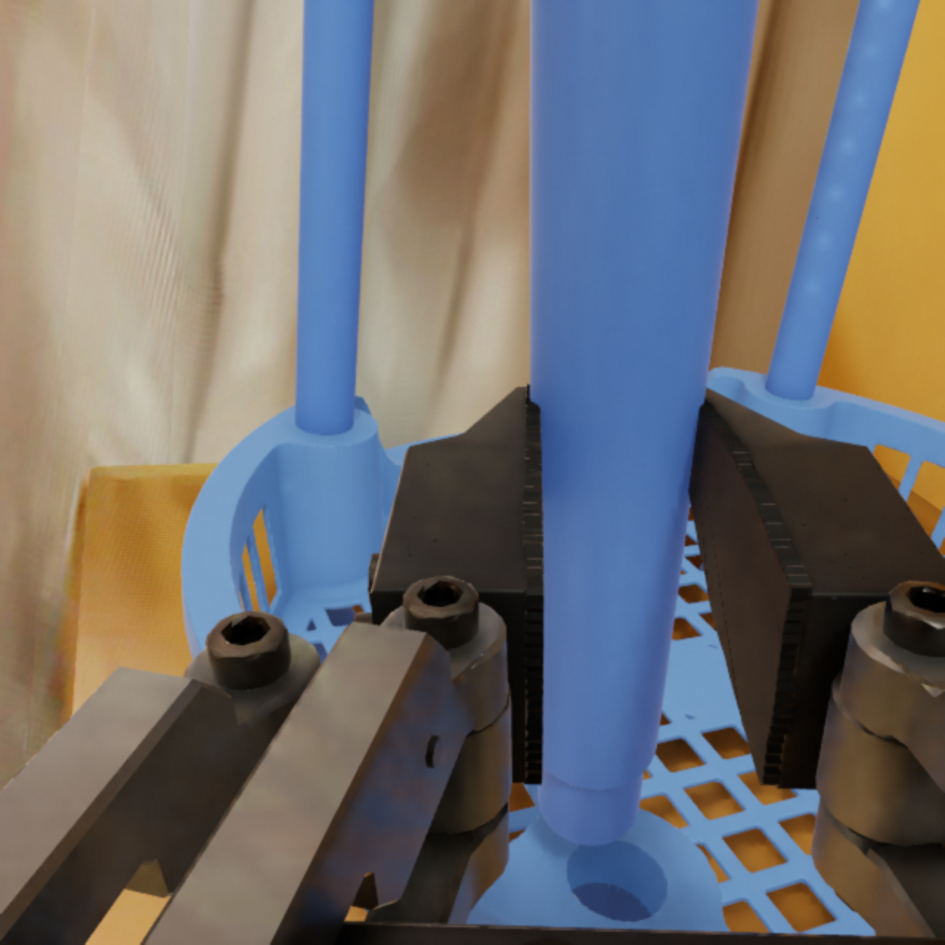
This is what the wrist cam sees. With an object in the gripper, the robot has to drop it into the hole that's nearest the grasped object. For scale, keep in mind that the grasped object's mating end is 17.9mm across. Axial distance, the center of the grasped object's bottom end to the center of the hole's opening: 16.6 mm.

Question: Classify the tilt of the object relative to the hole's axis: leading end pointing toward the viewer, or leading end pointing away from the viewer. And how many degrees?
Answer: Away, 14°
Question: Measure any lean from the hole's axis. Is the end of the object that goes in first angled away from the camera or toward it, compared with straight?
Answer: away
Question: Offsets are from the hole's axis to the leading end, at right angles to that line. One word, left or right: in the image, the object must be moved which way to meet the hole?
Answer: right
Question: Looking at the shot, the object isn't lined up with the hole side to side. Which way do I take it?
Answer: Right
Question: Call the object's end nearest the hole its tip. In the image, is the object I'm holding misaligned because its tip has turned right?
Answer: Yes
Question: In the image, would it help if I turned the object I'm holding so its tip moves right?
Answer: No
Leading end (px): [588, 802]
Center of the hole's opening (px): [616, 877]
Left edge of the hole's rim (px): [567, 863]
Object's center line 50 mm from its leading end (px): [601, 610]
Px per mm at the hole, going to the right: 5.5
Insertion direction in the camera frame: [-0.10, 0.89, 0.44]
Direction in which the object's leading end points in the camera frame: [0.04, 0.78, 0.63]
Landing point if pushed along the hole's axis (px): [574, 868]
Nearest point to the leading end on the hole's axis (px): [631, 811]
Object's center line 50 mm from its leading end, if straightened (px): [635, 565]
